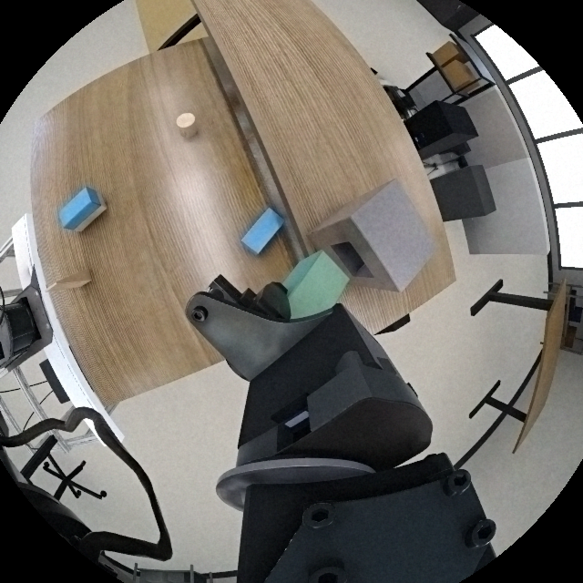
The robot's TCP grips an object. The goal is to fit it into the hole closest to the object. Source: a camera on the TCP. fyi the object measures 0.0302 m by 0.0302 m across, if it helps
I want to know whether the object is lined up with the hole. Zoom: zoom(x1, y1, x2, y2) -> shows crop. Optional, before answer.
zoom(230, 170, 410, 350)
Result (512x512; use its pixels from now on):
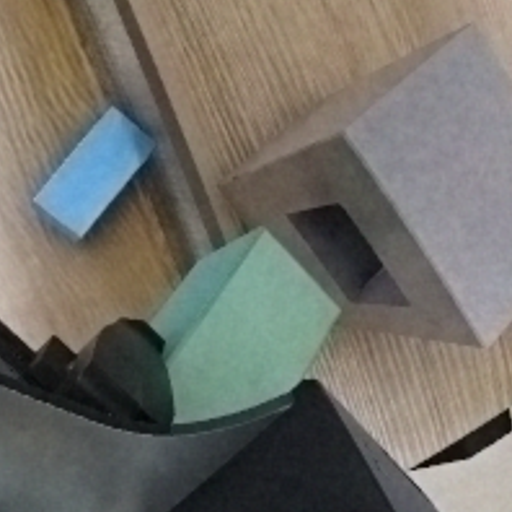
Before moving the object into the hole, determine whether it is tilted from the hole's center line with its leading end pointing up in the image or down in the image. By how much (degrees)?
12° up
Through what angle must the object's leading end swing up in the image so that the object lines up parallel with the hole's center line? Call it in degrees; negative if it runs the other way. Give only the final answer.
-12
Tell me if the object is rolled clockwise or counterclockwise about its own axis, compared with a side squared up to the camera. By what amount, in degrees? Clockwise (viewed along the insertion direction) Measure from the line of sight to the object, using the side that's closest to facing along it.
21° clockwise
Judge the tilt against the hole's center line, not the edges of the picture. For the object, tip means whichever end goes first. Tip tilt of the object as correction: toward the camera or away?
As correction, the tip should be tilted 20° toward the camera.
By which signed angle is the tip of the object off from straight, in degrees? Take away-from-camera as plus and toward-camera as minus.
+20°
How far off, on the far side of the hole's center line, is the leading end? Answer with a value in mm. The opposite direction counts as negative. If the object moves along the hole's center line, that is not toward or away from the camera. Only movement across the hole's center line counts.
+1
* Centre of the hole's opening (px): (345, 257)
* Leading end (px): (268, 283)
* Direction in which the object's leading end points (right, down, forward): [0.52, -0.72, 0.46]
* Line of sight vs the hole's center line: 67°
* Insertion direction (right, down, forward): [0.74, -0.67, 0.12]
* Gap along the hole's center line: 20 mm
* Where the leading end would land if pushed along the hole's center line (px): (322, 233)
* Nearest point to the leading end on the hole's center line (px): (292, 307)
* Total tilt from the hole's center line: 23°
